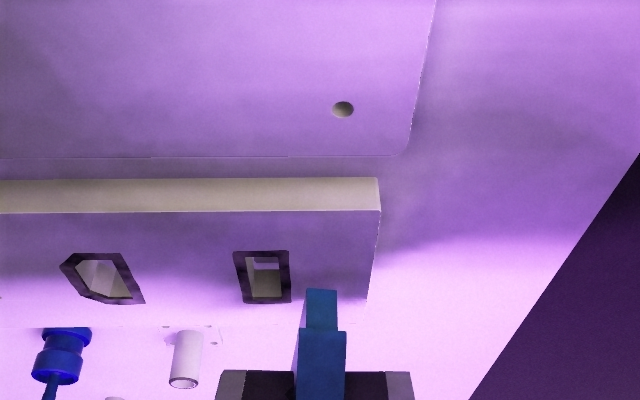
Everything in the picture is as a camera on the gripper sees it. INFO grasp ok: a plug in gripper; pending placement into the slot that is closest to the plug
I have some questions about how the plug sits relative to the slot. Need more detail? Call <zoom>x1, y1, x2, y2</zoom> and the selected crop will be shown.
<zoom>200, 180, 420, 400</zoom>
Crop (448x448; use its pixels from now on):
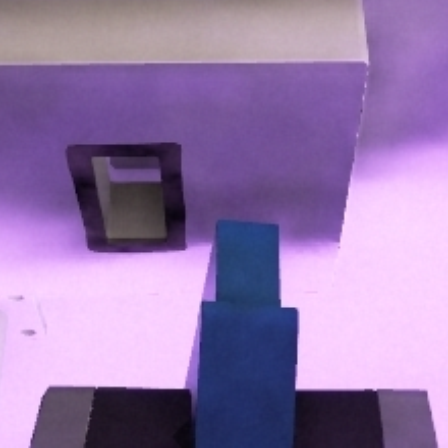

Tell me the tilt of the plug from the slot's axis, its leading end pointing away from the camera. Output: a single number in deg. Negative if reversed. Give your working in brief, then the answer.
If it were straight, the plug would be seen about 64° from end-on
It's seen about 56° from end-on
Its tail end leans 64 - 56 = 8° toward the camera, so its leading end points away from the camera
=> +8

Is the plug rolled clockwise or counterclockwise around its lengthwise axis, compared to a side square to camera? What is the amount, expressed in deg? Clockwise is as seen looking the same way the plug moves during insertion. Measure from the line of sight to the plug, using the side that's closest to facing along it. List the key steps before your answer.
Across its leading end, its midline runs from [206, 271] to [265, 276]
Square to the camera, that would run from [206, 273] to [265, 274]
So it's rolled about 7° clockwise
=> 7° clockwise

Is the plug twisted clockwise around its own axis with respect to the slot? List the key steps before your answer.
Across its leading end, its midline runs from [206, 271] to [265, 276]
Matched to the slot, that would run from [206, 273] to [265, 274]
So it's rolled about 8° clockwise
=> Yes
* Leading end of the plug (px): [236, 273]
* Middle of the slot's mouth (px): [131, 202]
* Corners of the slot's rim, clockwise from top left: [89, 156], [159, 156], [168, 243], [105, 243]
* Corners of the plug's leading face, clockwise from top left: [217, 219], [279, 224], [252, 322], [197, 318]
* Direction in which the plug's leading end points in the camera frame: [0.00, -0.69, 0.73]
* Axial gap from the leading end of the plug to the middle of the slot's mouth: 8.9 mm
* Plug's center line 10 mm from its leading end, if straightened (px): [237, 362]
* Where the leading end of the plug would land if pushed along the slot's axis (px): [235, 202]
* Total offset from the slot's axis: 11.8 mm
